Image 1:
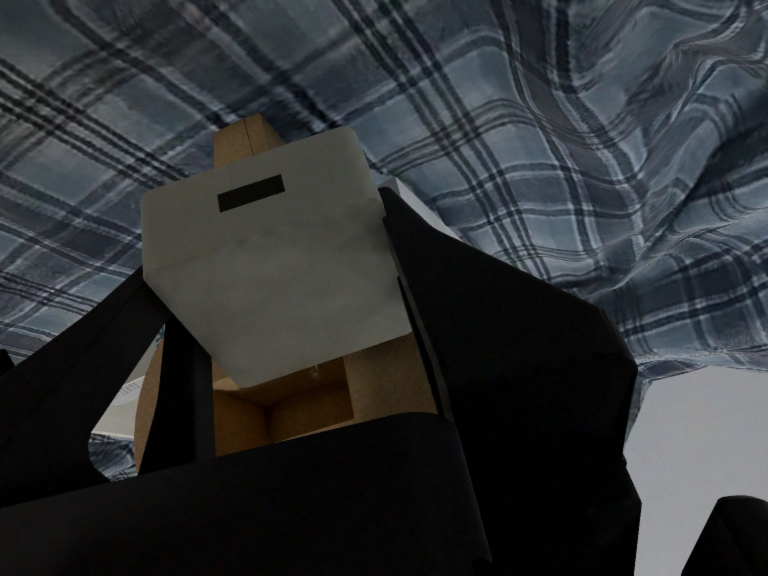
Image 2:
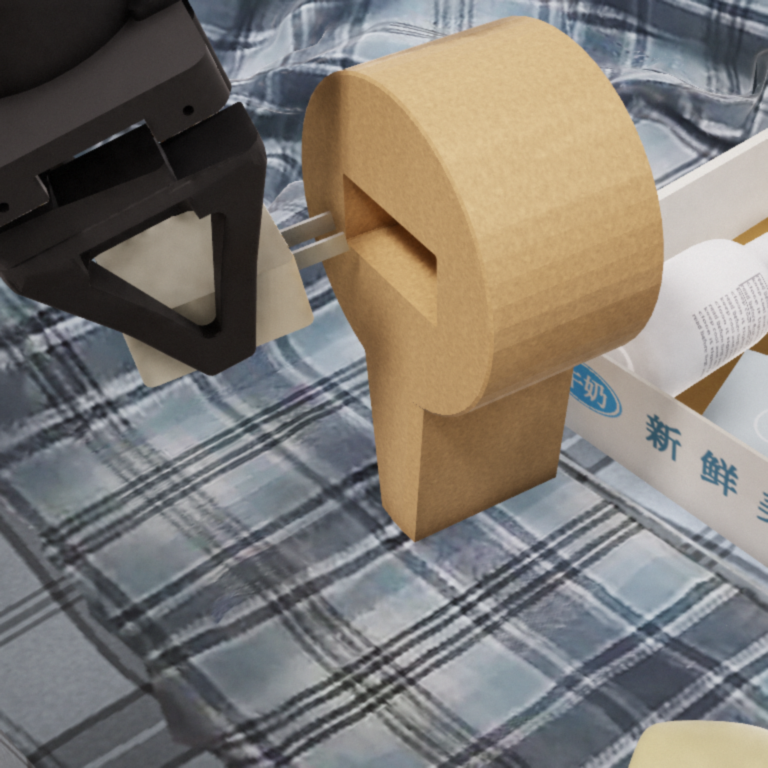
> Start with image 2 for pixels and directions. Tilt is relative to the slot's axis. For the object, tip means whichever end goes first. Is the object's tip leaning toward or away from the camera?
It's leaning toward the camera.

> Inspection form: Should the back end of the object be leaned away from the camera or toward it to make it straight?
The back end should be leaned 16° toward the camera.

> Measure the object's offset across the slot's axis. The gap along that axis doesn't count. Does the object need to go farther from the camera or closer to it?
Closer to the camera, by 21 mm.

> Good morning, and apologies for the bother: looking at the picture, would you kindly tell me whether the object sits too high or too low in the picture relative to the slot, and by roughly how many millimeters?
Too high, by 9 mm

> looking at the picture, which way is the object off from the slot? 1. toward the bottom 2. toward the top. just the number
2
